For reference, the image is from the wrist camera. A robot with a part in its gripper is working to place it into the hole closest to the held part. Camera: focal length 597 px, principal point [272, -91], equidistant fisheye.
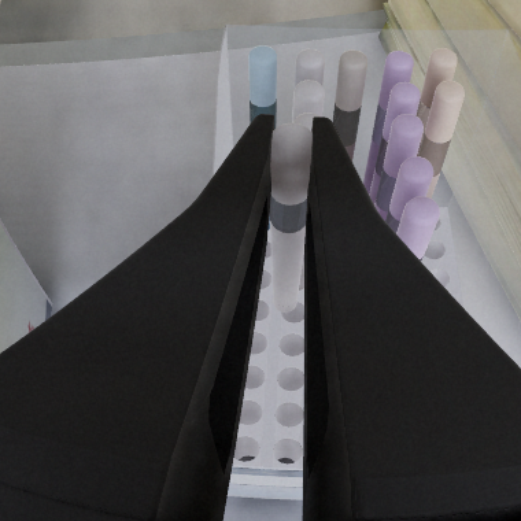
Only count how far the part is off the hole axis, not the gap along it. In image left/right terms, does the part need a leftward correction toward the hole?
No
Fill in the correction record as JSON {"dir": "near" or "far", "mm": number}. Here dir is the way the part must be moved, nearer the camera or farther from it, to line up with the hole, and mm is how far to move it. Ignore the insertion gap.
{"dir": "near", "mm": 2.7}
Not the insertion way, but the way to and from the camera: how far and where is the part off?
2.7 mm too far from the camera
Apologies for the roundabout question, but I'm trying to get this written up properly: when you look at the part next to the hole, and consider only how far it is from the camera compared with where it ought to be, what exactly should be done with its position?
Move it closer to the camera
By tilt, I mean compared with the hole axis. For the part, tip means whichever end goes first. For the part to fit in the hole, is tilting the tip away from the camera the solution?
No
